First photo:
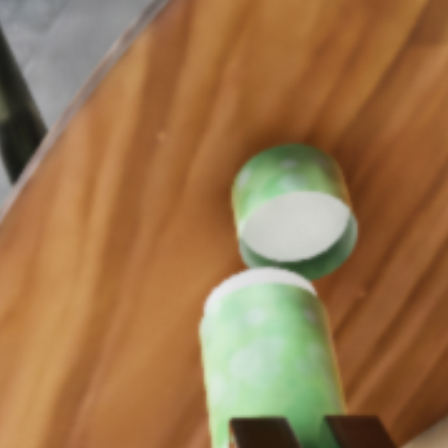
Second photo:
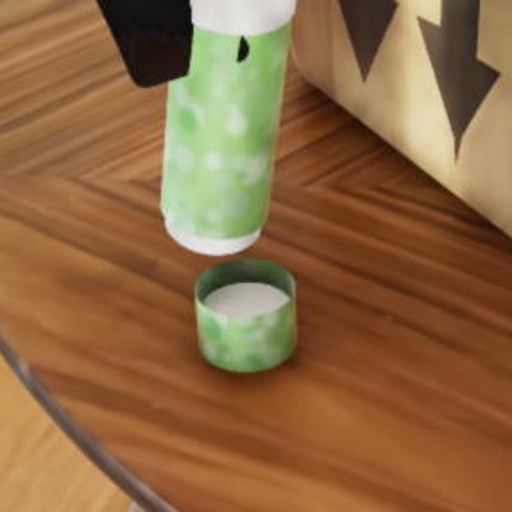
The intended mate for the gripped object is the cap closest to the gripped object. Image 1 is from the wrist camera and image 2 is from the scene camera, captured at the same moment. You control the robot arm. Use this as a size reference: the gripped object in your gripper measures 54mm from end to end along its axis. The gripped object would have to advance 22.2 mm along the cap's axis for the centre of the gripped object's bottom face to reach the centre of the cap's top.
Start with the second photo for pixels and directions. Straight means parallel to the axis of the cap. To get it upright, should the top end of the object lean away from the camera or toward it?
away
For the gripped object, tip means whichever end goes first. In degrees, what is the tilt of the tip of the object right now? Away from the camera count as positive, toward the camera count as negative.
+2°
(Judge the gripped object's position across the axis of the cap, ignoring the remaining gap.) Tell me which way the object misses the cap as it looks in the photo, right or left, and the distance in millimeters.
Left, 5 millimeters
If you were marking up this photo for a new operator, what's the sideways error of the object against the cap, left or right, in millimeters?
Left, 5 mm
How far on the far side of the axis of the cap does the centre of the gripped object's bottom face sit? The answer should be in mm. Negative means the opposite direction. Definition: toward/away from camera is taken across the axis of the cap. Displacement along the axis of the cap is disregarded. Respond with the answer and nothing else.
-7
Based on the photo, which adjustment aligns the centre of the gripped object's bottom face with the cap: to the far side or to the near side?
Far side
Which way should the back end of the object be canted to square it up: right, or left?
It should be canted left.
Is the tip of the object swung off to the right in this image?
No.
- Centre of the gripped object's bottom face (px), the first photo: (259, 301)
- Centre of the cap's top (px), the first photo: (294, 220)
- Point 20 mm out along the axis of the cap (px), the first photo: (312, 303)
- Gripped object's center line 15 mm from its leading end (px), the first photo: (273, 383)
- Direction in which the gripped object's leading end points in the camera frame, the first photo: [0.00, -0.74, 0.67]
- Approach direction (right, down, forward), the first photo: [0.02, -0.65, 0.76]
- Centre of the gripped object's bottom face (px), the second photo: (212, 230)
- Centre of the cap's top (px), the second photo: (246, 308)
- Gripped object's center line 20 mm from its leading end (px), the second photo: (221, 130)
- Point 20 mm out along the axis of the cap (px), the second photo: (241, 216)
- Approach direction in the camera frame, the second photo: [0.05, 0.75, 0.66]
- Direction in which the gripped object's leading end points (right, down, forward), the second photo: [-0.08, 0.73, 0.68]
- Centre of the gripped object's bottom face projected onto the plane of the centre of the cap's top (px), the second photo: (219, 332)
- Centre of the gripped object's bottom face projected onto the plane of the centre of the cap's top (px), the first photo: (243, 209)
